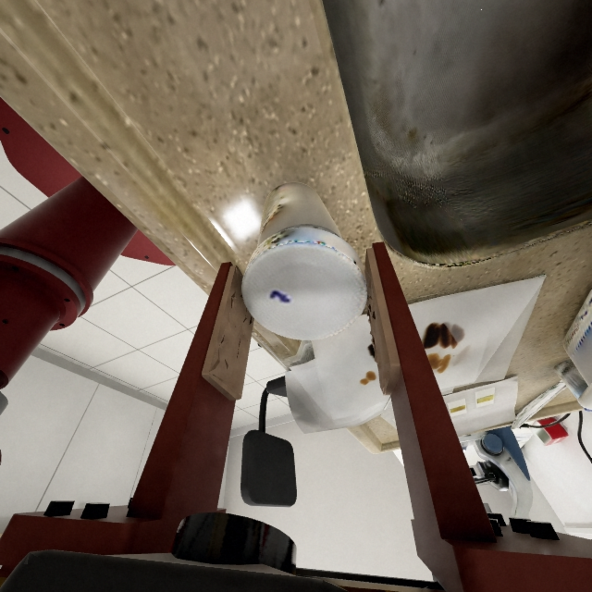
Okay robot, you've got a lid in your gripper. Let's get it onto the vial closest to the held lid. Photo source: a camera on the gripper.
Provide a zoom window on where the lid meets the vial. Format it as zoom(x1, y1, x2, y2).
zoom(200, 140, 400, 340)
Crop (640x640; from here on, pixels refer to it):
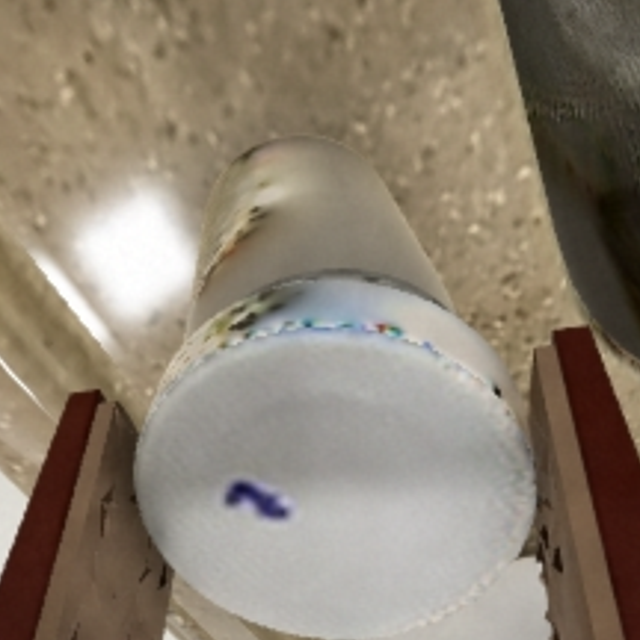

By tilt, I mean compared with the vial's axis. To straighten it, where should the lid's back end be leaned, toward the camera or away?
It should be leaned away from the camera.

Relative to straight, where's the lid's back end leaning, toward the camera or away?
It's leaning toward the camera.

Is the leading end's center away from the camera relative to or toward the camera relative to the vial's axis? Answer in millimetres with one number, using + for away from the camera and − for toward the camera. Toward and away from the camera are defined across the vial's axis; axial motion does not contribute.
-4

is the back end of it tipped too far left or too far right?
left

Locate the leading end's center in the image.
(336, 454)

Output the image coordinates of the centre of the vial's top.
(330, 404)

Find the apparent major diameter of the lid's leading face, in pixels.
376

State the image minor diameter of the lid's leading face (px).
305

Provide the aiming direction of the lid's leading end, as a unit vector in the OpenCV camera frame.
[0.08, -0.62, 0.78]

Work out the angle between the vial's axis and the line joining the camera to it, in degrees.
38

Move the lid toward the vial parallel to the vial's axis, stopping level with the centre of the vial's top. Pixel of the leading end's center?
(323, 380)
